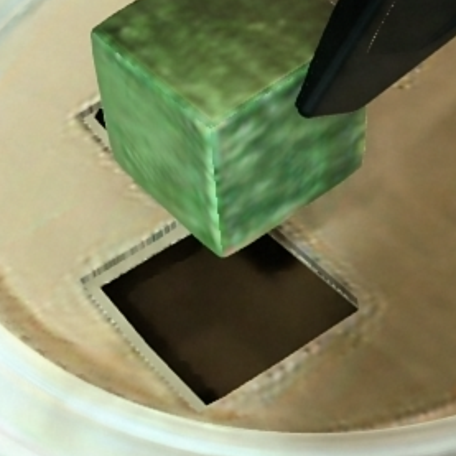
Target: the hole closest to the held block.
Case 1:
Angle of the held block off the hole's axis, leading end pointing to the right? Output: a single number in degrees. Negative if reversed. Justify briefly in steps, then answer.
Leading end at (235, 165)
20 mm back along its center line: (228, 74)
If it were straight, that would be at (226, 73)
The difference has a component of 1.5 px to the right
At about 6.73 px/mm, that's 1.5 / 6.73 = 0.2 mm
Its back end leans asin(0.2 / 20) = 1° that way, so its leading end points to the left
Answer: -1
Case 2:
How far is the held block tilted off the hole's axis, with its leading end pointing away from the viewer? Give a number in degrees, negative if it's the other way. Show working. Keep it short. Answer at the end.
Leading end at (235, 165)
20 mm back along its center line: (228, 74)
If it were straight, that would be at (226, 73)
The difference has a component of 1.8 px toward the viewer
At about 4.46 px/mm, that's 1.8 / 4.46 = 0.4 mm
Its back end leans asin(0.4 / 20) = 1° that way, so its leading end points away from the viewer
Answer: 1
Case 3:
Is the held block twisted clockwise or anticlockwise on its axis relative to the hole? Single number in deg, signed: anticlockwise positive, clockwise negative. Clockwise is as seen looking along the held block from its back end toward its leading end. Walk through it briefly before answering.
Across its leading end, its midline runs from (163, 211) to (304, 120)
Matched to the hole, that would run from (162, 210) to (306, 121)
So it's rolled about 1° anticlockwise
Answer: 1
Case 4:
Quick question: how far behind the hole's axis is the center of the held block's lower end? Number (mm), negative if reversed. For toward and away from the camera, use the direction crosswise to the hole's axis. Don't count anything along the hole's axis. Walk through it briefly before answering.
Leading end at (235, 165), hole at (215, 293)
Gap along the axis ≈ 22.0 mm
Pushed straight in, it lands at (243, 252)
Its miss has a component of 38.0 px away from the viewer
Scale that way ≈ 4.43 px/mm
Offset = 38.0 / 4.43 = 8.6 mm
Answer: 8.6
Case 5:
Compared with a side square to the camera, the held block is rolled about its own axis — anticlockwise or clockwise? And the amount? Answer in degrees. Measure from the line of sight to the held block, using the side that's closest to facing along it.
anticlockwise, 36°
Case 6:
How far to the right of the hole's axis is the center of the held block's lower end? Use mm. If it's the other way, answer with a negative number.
5.6
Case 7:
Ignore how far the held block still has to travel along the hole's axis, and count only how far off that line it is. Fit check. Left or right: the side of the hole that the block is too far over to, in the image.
Right
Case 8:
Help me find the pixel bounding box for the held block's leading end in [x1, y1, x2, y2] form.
[109, 76, 368, 266]
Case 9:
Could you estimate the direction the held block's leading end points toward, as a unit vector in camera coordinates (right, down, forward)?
[0.17, 0.61, 0.77]
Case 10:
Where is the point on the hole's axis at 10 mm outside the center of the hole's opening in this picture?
(211, 256)
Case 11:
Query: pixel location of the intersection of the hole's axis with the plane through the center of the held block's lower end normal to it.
(204, 208)
